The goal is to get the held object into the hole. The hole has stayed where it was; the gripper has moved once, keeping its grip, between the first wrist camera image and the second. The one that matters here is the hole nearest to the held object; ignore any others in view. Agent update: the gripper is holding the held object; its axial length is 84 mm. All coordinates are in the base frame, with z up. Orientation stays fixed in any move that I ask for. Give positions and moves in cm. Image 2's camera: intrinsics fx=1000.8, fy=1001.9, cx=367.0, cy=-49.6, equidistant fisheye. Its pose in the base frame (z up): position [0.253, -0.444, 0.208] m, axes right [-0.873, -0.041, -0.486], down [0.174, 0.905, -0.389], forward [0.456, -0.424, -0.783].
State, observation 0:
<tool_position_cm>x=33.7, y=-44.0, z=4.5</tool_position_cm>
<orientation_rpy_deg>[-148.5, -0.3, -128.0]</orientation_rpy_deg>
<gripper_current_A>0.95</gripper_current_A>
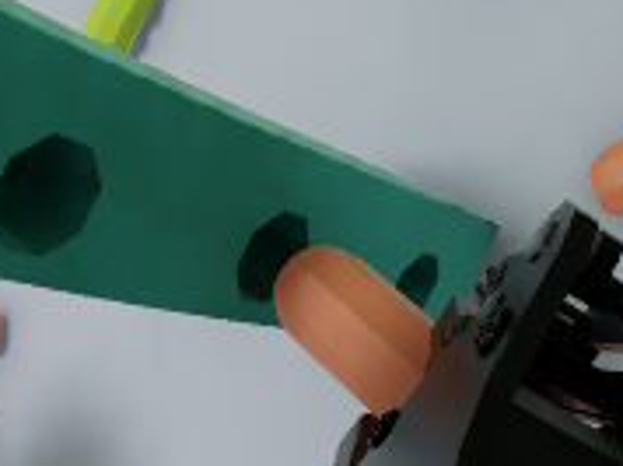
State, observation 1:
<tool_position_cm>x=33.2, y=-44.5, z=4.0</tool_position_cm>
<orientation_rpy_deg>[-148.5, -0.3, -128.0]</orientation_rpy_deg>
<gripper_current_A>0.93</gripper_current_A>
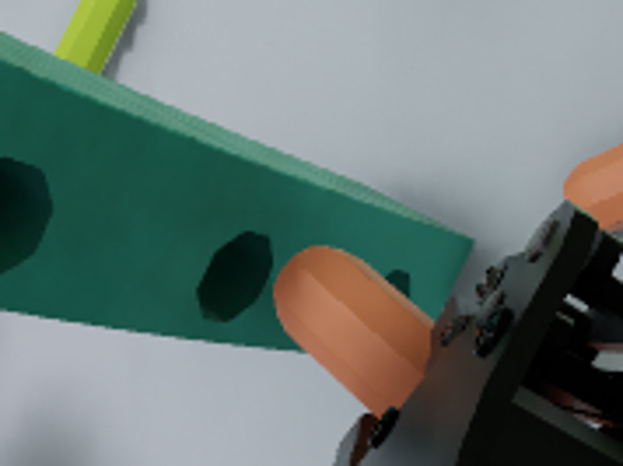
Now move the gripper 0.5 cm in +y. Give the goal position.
x=33.2, y=-44.0, z=4.0
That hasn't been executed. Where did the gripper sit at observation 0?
x=33.7, y=-44.0, z=4.5
